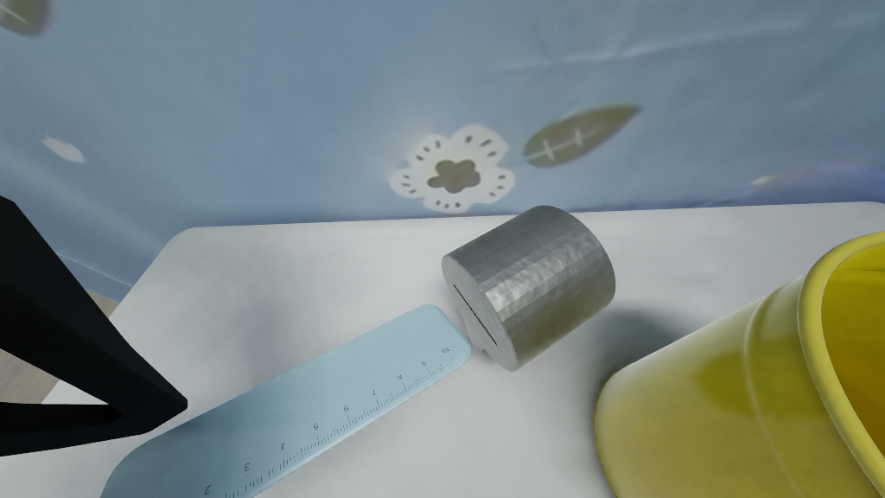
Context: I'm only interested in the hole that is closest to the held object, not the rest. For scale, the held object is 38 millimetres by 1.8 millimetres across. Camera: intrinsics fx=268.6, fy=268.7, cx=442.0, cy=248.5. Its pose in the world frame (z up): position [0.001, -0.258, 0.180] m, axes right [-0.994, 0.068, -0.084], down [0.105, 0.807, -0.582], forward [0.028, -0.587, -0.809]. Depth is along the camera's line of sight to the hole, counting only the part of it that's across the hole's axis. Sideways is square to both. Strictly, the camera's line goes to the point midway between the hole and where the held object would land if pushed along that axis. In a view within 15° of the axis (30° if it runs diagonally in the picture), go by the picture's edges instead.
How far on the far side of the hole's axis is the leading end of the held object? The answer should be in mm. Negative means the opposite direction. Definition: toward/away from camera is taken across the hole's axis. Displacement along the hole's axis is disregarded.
-11
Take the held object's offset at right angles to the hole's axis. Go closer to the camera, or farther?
Farther.
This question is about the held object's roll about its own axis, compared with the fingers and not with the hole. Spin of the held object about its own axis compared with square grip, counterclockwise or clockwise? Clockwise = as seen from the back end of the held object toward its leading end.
counterclockwise
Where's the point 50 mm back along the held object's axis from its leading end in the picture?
(340, 385)
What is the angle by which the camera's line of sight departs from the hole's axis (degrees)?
77 deg
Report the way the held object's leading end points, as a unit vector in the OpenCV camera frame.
[0.86, -0.36, 0.37]
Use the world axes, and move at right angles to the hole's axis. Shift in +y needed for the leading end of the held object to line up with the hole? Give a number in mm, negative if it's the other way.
-3
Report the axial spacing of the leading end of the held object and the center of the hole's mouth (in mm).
13 mm
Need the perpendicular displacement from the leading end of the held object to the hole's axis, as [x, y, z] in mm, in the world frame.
[1.3, -2.6, -11.0]
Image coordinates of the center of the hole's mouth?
(473, 312)
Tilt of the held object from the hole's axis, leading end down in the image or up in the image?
down
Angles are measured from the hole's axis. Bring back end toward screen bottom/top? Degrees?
Toward screen bottom, 3°
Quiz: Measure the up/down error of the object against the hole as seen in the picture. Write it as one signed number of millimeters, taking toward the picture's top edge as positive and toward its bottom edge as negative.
+1 mm
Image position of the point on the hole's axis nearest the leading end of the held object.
(451, 326)
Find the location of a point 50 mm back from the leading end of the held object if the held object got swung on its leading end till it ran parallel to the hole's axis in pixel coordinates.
(346, 389)
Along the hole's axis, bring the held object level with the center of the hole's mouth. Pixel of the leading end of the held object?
(477, 308)
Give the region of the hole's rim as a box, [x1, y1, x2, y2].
[452, 283, 498, 347]
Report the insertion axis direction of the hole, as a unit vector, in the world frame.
[-0.89, -0.45, 0.00]
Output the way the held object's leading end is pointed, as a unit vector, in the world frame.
[-0.88, -0.45, -0.16]
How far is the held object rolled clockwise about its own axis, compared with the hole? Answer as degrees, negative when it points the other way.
-19
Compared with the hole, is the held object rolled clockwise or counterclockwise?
counterclockwise
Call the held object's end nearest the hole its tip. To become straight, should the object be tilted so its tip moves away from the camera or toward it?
It should be tilted so its tip moves toward the camera.
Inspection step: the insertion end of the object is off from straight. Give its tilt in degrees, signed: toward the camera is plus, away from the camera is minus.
-9°
